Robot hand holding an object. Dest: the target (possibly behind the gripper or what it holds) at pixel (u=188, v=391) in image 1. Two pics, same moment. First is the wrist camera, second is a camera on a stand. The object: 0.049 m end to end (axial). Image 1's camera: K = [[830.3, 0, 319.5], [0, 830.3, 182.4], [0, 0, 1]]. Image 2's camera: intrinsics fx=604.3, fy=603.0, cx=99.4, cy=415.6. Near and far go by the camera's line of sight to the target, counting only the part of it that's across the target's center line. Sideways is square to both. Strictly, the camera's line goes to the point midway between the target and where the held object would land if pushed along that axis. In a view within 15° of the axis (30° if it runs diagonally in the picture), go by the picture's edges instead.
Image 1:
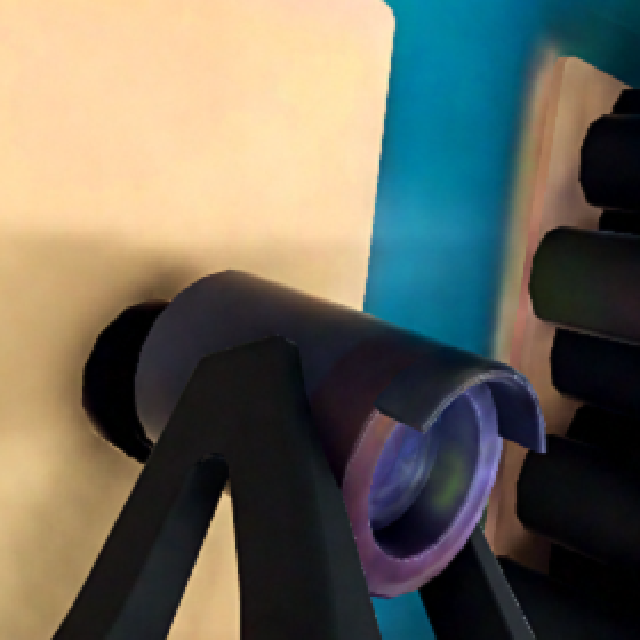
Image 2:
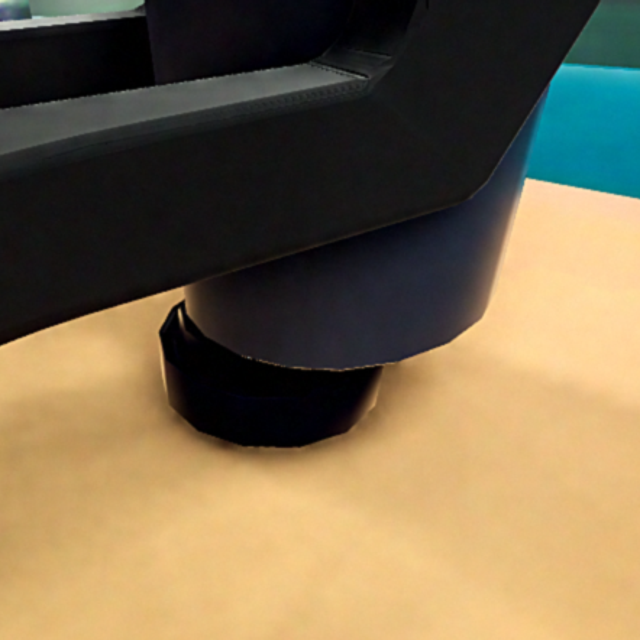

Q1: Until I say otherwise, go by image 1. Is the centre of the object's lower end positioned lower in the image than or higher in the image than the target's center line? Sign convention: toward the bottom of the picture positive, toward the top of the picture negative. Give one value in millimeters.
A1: -5.5

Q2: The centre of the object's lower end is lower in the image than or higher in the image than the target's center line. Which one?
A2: Higher

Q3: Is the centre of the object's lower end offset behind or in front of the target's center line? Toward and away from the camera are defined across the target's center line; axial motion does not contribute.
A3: Behind
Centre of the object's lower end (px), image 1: (218, 363)
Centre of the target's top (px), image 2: (270, 301)
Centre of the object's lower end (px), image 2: (327, 283)
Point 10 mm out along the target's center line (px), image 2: (275, 214)
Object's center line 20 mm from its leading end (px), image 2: (336, 80)
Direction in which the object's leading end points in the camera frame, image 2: [0.21, 0.72, 0.66]
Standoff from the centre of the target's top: 1.6 mm
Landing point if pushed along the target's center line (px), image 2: (325, 297)
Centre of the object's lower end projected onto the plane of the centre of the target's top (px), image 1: (212, 361)

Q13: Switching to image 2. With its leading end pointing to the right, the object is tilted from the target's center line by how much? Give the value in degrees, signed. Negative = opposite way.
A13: 4
